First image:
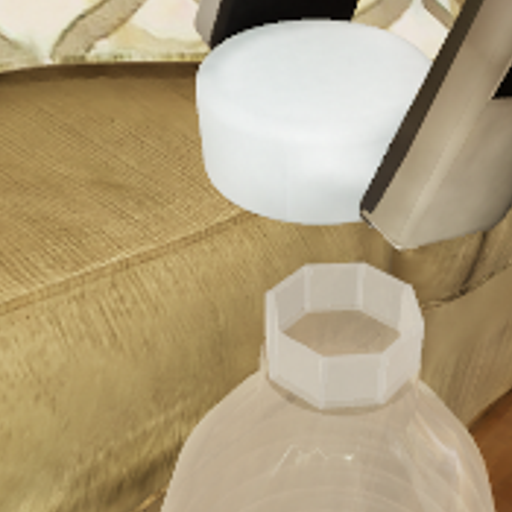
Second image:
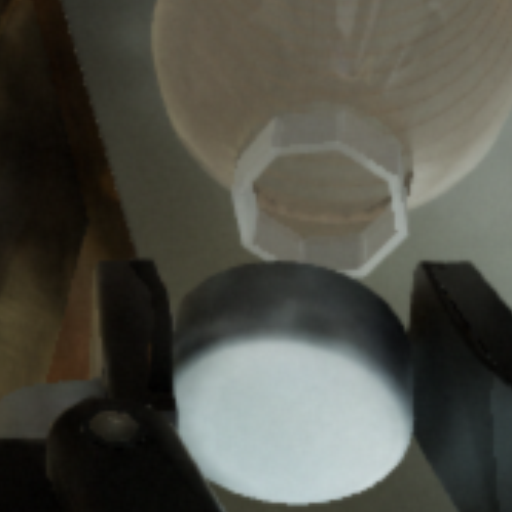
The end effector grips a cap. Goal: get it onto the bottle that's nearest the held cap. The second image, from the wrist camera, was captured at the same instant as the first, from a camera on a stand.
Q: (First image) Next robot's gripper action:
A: Tilt the cap's rear end 3° to the right and 3° away from the viewer, pivoting on its leading end. Move the cap 4.5 mm to the right. Then push it straight on.
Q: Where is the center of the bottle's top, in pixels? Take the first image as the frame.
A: (344, 308)
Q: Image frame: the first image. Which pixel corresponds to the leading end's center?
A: (320, 156)
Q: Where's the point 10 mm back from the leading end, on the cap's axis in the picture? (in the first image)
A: (319, 88)
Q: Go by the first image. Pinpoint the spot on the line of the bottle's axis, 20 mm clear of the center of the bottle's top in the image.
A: (352, 196)
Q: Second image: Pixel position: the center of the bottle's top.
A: (318, 213)
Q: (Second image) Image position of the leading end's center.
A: (286, 349)
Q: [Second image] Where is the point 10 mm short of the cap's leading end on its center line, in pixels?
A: (281, 407)
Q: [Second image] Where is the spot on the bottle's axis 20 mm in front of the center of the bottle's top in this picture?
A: (312, 300)
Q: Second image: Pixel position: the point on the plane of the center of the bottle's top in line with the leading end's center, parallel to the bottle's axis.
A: (296, 232)
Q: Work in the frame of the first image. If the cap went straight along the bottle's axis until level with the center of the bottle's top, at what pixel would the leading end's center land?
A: (314, 307)
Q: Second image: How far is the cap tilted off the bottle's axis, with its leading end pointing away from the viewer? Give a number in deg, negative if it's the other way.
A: -4
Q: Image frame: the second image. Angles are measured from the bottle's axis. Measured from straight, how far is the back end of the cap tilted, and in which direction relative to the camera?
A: 4°, away from the camera
